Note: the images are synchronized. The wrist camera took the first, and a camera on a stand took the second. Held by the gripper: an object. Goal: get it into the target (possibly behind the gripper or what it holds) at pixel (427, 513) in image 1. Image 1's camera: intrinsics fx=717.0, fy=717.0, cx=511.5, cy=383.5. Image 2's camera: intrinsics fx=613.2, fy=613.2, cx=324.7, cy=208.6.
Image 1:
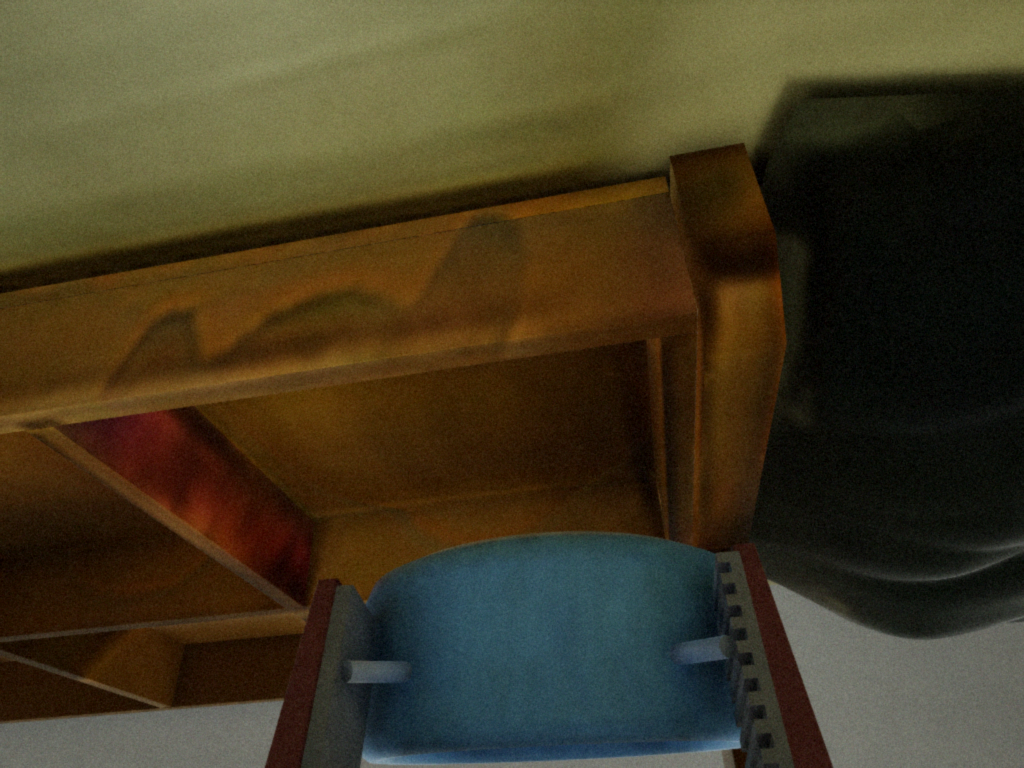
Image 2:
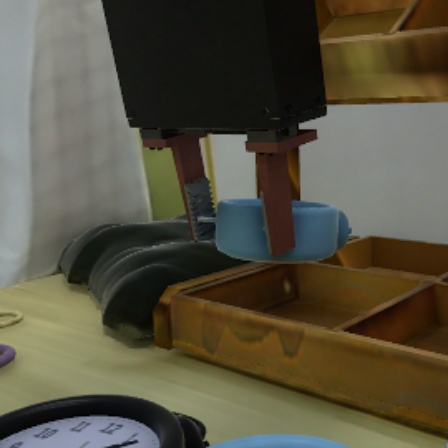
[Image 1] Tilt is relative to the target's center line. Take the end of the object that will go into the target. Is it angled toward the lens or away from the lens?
Toward the lens
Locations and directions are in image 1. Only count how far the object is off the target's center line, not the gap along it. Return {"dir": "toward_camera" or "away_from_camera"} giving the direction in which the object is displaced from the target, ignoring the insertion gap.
{"dir": "toward_camera"}
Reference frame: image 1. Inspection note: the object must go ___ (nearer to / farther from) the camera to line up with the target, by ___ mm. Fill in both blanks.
Farther from, 4.8 mm
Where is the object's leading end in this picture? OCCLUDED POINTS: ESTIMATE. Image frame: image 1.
(551, 578)
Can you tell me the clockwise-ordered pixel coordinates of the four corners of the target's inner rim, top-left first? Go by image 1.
(49, 426), (662, 336), (671, 569), (303, 607)
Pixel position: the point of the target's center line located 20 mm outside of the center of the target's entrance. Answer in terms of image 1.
(424, 589)
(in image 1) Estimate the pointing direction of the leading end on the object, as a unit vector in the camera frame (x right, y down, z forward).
[-0.04, -0.87, 0.49]
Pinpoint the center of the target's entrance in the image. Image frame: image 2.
(308, 288)
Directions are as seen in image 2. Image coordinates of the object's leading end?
(275, 254)
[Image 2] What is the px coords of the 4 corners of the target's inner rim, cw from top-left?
(182, 294), (293, 260), (427, 281), (331, 329)
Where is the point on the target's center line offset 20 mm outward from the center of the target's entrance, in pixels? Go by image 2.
(308, 260)
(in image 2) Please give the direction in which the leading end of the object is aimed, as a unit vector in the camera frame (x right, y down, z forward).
[-0.06, 1.00, 0.08]
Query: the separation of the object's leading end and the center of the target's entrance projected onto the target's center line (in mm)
19.8
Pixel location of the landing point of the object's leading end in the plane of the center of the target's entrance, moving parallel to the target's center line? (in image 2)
(276, 281)
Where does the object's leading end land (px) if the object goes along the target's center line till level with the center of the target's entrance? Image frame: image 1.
(546, 502)
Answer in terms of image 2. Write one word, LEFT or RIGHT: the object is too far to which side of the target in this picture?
LEFT
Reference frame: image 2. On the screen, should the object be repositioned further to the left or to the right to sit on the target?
It should be repositioned further to the right.
